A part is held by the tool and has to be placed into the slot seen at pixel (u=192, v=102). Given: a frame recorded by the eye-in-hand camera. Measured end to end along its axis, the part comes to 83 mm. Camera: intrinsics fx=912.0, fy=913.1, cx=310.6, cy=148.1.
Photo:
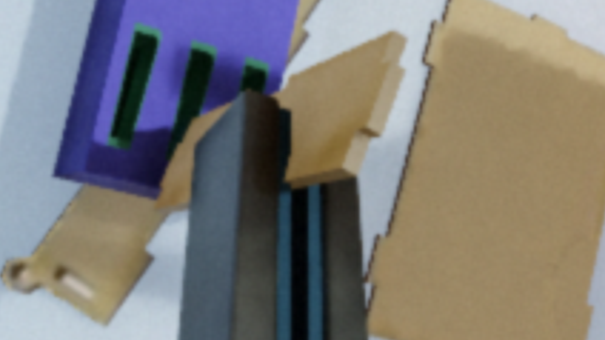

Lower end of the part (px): (173, 167)
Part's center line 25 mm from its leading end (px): (218, 153)
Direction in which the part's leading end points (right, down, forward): [-0.46, 0.13, 0.88]
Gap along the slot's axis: 2.7 mm
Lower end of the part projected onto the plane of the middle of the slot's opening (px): (170, 168)
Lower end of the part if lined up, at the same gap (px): (196, 101)
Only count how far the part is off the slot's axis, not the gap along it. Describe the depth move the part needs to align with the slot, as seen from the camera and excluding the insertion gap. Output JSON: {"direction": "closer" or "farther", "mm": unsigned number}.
{"direction": "farther", "mm": 8.2}
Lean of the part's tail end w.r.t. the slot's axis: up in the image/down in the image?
Up
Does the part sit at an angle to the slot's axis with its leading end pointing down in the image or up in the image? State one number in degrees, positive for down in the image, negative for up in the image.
3
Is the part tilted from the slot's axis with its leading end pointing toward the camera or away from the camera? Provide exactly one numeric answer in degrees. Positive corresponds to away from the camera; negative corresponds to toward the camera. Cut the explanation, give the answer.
-3
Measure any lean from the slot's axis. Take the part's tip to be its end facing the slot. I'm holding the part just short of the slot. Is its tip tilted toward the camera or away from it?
Toward the camera.
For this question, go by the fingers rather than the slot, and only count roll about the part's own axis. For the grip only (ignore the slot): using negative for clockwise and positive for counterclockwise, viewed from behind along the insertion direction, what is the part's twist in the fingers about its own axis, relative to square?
-13°
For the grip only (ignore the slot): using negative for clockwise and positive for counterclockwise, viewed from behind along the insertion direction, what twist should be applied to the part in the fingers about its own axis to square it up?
13°
